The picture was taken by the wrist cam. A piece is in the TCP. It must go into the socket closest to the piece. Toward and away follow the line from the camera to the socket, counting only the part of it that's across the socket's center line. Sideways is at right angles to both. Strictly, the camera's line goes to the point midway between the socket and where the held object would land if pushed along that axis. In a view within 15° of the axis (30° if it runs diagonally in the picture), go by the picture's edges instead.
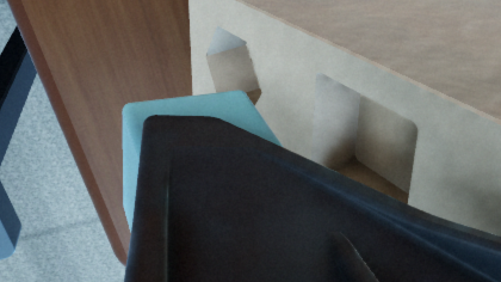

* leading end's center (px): [261, 176]
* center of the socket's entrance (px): [357, 155]
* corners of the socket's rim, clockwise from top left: [316, 70], [419, 124], [401, 247], [310, 177]
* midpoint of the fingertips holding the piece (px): [181, 177]
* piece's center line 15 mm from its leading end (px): [181, 189]
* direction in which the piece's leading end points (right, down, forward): [0.95, -0.09, 0.29]
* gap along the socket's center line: 24 mm
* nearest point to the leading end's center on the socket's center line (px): [261, 197]
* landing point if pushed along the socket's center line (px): [359, 135]
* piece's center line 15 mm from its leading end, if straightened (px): [189, 206]
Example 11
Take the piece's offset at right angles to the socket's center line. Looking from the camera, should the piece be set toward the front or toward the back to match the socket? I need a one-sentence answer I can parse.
It should be set toward the back.
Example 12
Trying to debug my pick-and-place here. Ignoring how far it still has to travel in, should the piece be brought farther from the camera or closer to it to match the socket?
Farther
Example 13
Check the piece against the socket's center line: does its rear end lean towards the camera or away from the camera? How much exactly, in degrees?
7.2 deg away
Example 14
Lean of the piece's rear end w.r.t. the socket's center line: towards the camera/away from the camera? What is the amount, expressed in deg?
7.2 deg away
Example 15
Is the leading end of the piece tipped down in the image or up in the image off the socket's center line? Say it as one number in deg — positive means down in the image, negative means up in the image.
12.2
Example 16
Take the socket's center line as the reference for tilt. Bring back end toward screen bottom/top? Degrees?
Toward screen bottom, 12.2°
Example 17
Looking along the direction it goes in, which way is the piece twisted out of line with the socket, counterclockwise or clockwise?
It's twisted 5.0° clockwise out of line.
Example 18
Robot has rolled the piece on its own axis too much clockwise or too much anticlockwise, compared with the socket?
clockwise
